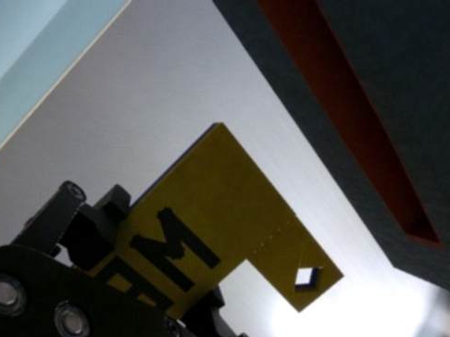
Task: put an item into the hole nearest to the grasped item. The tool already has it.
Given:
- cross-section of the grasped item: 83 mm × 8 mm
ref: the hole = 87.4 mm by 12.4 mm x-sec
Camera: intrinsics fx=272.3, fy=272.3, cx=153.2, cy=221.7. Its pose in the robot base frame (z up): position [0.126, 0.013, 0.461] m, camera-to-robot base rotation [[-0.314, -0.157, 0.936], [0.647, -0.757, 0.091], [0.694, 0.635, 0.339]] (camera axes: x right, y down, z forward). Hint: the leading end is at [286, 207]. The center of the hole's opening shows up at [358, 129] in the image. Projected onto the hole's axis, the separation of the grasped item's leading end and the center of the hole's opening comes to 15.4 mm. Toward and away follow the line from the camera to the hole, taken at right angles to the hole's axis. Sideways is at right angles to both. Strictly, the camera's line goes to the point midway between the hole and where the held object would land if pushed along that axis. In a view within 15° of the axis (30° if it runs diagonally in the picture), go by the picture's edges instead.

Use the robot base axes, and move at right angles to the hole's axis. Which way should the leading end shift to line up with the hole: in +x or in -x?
-x
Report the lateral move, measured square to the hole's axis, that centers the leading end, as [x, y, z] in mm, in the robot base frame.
[-26.9, -4.5, -21.7]
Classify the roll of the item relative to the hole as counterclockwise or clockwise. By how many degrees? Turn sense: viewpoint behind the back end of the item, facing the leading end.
1.3° counterclockwise
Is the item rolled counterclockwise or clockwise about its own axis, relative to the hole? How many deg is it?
1.3° counterclockwise
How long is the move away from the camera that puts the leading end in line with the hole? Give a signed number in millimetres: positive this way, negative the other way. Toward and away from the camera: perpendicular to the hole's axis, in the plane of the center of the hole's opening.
-34.8
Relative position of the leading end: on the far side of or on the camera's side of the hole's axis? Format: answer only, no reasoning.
Far side
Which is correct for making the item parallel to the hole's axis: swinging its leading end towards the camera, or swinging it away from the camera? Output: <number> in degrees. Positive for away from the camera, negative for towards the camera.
+3.5
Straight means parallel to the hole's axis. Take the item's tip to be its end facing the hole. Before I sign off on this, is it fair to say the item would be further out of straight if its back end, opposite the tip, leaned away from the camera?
Yes
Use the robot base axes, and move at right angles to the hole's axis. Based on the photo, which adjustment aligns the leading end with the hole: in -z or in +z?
-z
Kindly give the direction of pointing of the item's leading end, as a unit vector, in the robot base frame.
[-0.24, 0.97, 0.01]
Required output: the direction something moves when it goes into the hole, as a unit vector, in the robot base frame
[-0.16, 0.99, 0.00]
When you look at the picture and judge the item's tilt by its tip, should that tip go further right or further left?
The tip should go further left.
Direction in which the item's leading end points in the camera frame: [0.71, -0.69, -0.14]
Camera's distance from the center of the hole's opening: 8.7 cm
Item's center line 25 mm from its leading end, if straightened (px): [239, 255]
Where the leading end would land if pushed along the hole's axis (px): [317, 176]
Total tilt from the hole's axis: 4.8°
